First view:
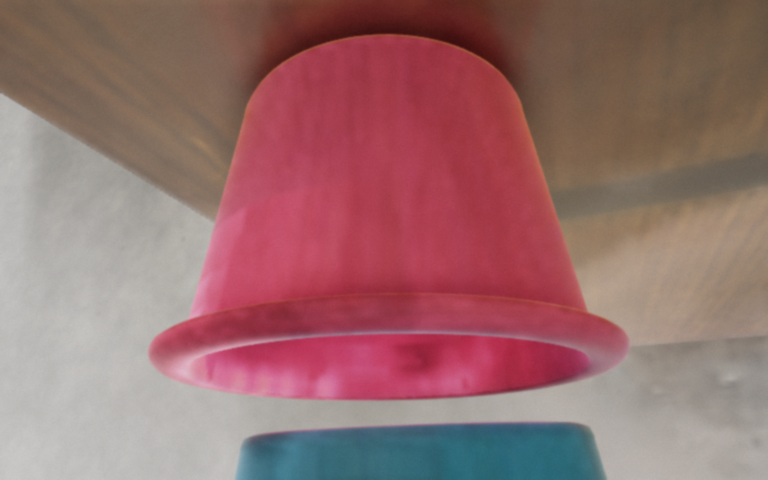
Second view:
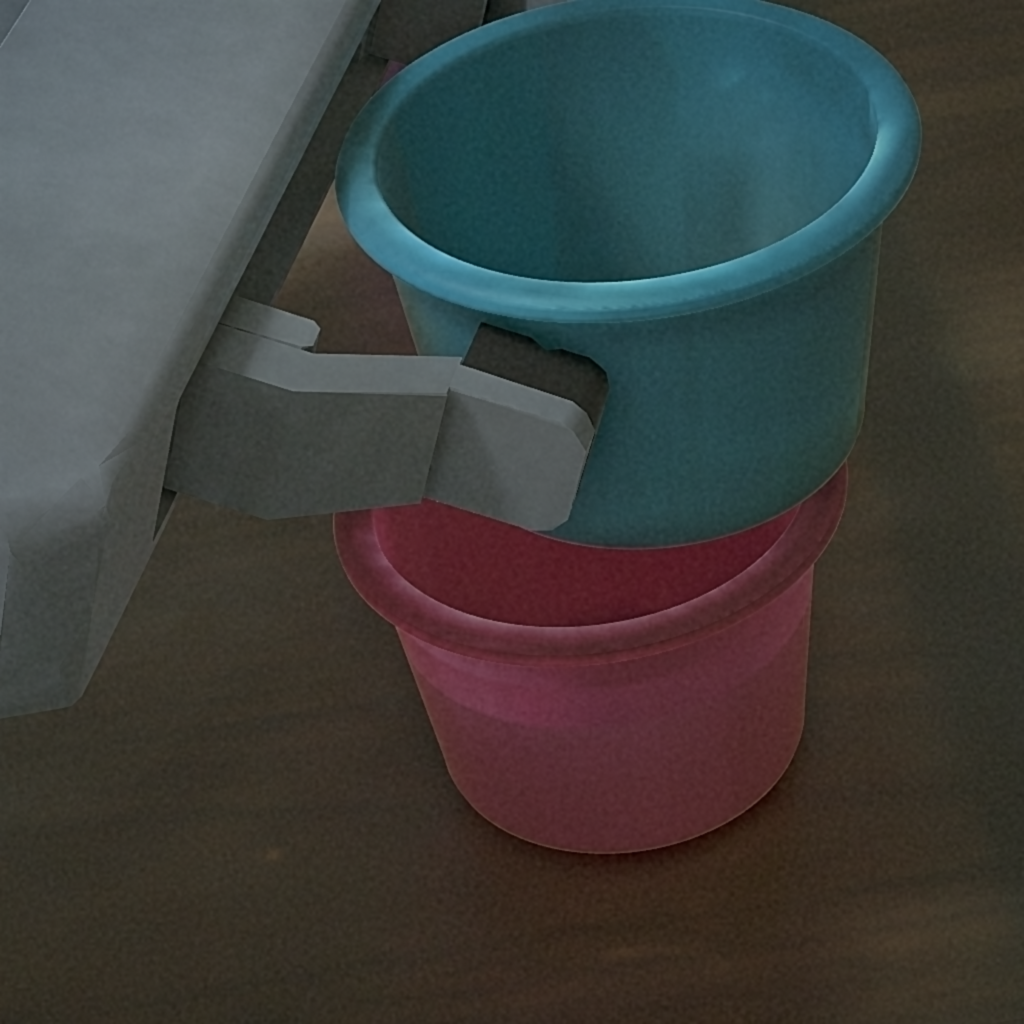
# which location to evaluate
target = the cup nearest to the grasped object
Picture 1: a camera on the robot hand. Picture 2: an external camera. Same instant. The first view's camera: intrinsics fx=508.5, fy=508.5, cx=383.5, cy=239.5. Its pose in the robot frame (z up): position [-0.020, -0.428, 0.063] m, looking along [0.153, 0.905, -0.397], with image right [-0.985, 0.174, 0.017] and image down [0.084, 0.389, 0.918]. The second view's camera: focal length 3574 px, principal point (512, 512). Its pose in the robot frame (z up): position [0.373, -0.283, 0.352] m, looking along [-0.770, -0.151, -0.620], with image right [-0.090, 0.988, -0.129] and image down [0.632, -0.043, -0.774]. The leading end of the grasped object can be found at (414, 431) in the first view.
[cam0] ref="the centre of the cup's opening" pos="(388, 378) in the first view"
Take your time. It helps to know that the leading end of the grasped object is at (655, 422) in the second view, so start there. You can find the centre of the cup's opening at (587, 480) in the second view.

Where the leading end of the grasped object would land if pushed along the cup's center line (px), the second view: (660, 465)
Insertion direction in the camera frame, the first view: [-0.02, -0.92, 0.40]
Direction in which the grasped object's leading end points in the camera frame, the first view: [-0.03, -0.92, 0.38]
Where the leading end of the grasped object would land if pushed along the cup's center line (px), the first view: (412, 385)
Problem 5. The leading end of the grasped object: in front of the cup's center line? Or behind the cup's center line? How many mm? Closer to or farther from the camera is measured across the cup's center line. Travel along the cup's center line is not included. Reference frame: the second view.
Behind, 1 mm
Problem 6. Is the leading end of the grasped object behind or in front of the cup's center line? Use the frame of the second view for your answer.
Behind
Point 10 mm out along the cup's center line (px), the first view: (390, 446)
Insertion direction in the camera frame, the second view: [0.13, 0.77, 0.62]
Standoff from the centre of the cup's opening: 8 mm
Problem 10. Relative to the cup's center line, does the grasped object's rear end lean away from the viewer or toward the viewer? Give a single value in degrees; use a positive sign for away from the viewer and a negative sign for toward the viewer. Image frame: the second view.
1
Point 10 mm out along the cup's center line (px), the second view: (578, 423)
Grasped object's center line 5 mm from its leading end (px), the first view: (415, 463)
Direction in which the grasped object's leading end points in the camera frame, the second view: [0.11, 0.78, 0.61]
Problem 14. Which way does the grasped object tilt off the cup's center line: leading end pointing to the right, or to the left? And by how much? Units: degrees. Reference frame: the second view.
Left, 1°
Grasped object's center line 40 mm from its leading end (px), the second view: (629, 174)
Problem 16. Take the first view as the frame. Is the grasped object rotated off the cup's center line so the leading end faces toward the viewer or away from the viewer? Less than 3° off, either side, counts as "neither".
neither
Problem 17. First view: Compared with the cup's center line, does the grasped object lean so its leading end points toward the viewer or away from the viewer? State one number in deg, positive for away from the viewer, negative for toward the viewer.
-1
